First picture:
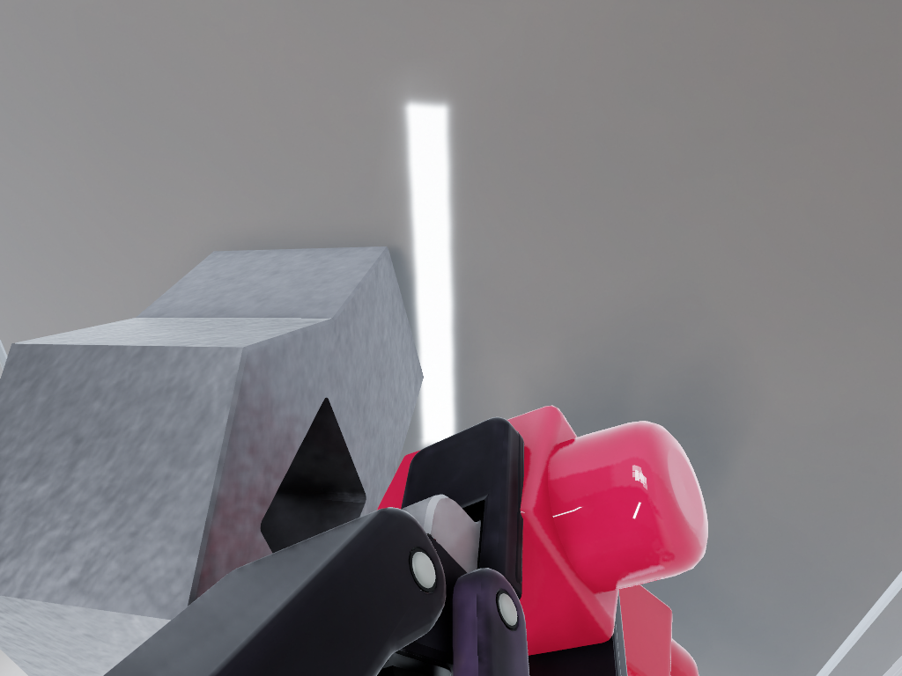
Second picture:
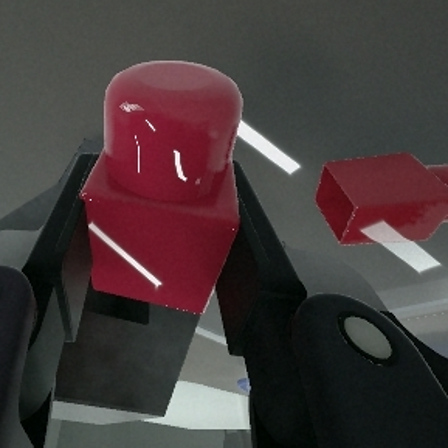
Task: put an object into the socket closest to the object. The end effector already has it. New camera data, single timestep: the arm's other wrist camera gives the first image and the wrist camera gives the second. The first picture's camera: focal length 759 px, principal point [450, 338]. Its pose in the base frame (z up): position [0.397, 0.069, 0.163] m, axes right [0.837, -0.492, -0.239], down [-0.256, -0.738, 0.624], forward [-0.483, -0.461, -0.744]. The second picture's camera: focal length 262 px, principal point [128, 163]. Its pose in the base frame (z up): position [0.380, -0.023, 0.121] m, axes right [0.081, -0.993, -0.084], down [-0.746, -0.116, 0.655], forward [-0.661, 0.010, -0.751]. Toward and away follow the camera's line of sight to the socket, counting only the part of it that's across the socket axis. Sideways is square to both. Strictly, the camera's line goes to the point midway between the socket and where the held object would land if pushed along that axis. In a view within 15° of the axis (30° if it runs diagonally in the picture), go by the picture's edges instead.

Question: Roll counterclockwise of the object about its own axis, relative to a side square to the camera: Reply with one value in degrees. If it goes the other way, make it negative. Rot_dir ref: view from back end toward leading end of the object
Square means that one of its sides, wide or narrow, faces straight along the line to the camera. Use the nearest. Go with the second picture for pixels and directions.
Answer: -3
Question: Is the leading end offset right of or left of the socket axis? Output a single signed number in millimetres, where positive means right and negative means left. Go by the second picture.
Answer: 8.4
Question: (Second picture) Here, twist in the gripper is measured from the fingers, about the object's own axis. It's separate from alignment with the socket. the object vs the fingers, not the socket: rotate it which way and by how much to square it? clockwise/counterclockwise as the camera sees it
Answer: counterclockwise, 8°
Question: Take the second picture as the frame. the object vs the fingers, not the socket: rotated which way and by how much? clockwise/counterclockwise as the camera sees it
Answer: clockwise, 8°
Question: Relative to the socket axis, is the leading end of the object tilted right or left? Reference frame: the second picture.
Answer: right
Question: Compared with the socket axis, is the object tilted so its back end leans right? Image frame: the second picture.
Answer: no
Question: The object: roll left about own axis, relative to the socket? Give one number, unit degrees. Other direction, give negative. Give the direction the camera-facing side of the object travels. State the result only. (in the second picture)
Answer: 10
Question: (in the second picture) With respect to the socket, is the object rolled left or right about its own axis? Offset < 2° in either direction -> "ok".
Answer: left
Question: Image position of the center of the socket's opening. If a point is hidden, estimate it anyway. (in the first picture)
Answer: [320, 510]
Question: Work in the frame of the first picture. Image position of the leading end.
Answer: [422, 557]
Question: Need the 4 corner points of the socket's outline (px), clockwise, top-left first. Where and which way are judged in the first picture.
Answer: [326, 394], [367, 498], [314, 629], [258, 527]
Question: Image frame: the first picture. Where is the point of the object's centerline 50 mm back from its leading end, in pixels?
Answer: [648, 498]
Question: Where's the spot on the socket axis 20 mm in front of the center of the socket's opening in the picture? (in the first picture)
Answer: [409, 518]
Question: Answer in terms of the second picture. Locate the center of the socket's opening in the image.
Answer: [108, 264]
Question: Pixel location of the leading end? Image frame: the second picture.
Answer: [154, 252]
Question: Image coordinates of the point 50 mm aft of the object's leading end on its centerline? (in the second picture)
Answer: [170, 109]
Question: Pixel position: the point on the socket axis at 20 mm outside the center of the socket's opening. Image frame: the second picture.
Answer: [130, 238]
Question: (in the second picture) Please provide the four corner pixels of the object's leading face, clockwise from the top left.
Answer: [119, 207], [204, 222], [204, 316], [91, 289]
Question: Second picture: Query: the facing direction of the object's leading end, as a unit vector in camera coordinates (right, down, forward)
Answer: [0.00, 0.79, 0.62]
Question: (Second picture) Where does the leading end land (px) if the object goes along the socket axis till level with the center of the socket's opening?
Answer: [126, 279]
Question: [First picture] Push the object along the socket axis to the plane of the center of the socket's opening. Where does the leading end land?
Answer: [324, 547]
